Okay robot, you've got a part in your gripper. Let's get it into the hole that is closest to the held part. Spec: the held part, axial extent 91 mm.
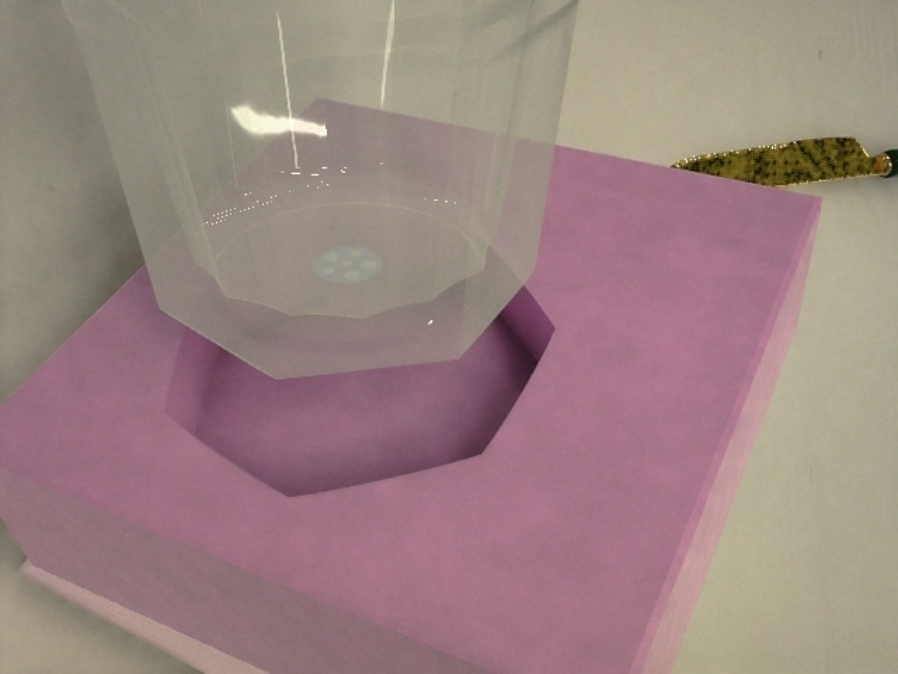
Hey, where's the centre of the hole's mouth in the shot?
(356,339)
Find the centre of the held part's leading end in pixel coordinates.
(347,271)
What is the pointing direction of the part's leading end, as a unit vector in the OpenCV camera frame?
[-0.01, 0.81, 0.58]
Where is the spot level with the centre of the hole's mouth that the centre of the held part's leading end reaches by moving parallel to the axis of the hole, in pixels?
(354,303)
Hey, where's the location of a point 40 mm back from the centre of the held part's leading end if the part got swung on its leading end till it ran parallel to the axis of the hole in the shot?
(307,72)
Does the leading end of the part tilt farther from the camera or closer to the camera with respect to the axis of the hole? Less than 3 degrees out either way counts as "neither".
Closer
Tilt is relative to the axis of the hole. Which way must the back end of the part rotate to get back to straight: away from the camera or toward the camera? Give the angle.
Toward the camera, 7.2°
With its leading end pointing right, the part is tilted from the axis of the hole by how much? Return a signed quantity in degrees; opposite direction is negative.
-6.9
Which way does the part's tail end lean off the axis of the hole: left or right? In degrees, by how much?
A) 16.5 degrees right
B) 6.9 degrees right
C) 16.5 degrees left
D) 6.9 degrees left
B
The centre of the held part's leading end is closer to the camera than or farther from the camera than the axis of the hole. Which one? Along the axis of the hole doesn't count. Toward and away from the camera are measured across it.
Farther
